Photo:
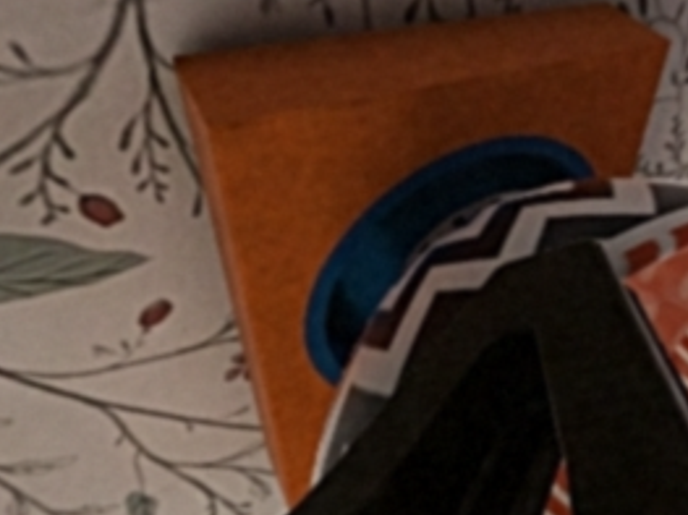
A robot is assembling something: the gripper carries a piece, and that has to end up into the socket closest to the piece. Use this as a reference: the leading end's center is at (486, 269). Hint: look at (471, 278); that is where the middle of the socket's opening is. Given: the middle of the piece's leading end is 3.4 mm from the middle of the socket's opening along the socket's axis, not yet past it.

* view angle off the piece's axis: 55.2°
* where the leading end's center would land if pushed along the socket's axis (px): (479, 260)
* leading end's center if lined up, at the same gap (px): (478, 287)

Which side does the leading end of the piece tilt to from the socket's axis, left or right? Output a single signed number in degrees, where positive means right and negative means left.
+3.3

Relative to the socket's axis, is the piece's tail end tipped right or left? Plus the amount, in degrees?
left, 3.3°

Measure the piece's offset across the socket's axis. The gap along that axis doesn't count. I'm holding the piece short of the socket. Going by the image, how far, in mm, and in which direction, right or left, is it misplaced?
4.2 mm, right

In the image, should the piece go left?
Yes

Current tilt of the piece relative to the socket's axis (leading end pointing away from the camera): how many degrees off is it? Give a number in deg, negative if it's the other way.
-0.2

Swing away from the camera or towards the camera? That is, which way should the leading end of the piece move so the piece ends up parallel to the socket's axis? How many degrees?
away, 0.2°

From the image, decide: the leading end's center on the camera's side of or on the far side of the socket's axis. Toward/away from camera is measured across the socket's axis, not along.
camera's side
